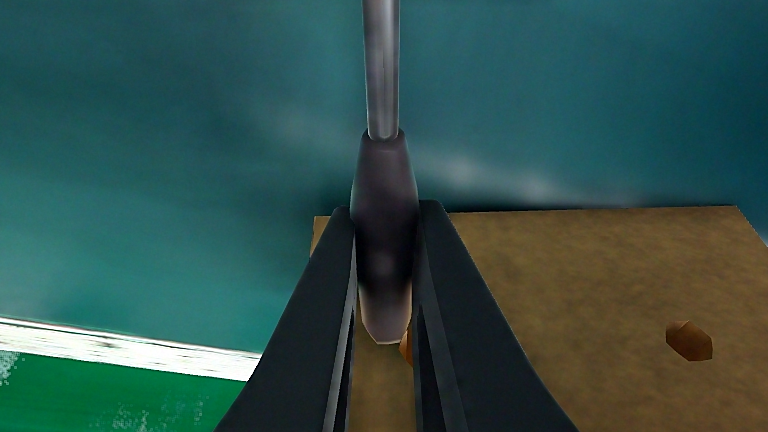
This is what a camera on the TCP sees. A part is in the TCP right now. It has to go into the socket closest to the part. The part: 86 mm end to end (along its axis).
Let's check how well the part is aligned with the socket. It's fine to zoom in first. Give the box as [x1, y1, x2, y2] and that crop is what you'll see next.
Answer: [290, 220, 490, 420]
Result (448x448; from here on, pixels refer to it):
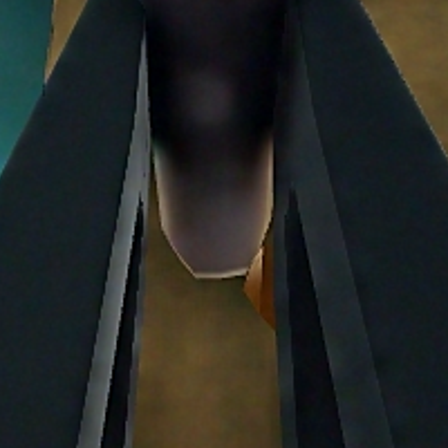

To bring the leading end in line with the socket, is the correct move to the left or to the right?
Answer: Right

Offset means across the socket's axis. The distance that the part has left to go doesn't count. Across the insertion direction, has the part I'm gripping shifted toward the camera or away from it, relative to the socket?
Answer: It has shifted toward the camera.

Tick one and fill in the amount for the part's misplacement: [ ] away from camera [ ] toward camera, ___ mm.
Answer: Toward camera, 0.9 mm

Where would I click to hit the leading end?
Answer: (217,241)

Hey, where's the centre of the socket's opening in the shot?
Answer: (294,284)

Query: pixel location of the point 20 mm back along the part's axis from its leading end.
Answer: (215,130)

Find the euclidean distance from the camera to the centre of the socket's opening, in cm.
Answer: 10.6 cm

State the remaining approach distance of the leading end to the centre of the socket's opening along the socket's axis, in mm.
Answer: 11.0 mm

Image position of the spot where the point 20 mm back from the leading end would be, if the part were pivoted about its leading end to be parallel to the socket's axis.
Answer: (213,129)

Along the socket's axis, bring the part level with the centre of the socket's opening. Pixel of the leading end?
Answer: (218,288)
